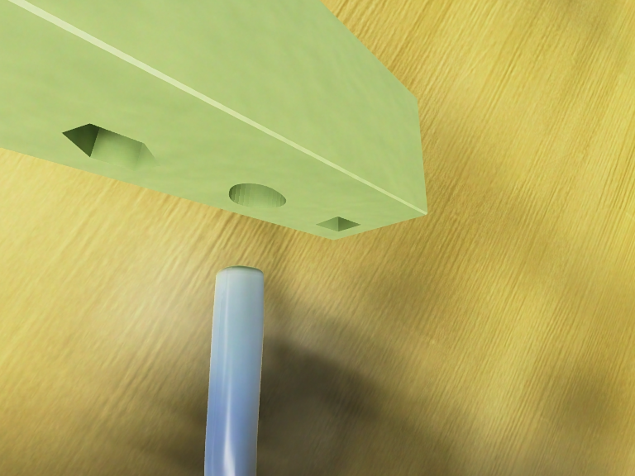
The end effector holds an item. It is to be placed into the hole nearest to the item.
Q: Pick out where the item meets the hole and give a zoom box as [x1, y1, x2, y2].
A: [10, 70, 360, 420]
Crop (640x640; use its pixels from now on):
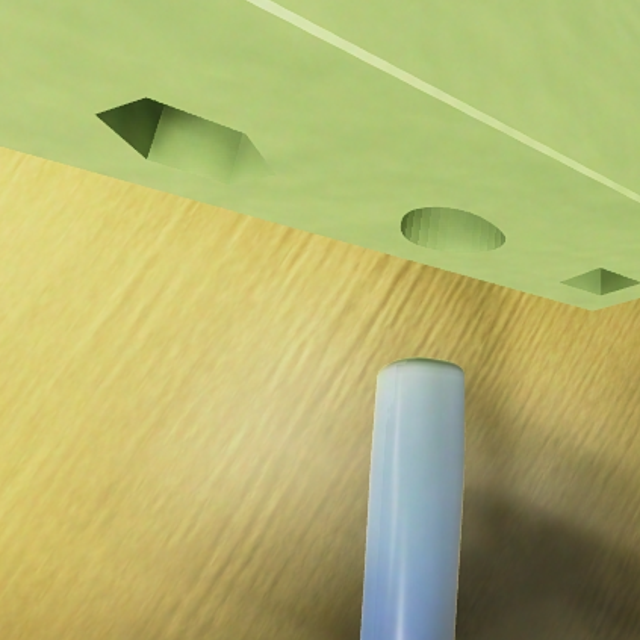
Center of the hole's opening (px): [451, 233]
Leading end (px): [420, 359]
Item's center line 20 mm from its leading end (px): [416, 483]
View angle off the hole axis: 66°
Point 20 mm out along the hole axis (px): [438, 353]
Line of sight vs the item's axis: 81°
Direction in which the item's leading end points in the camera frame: [-0.04, -0.97, 0.25]
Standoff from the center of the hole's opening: 1.95 cm
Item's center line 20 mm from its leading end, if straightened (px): [405, 484]
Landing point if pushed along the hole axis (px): [432, 253]

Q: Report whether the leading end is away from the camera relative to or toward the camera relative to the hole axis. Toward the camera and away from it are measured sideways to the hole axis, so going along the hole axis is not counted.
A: Away

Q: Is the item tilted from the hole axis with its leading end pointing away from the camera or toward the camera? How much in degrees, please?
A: Toward, 1°
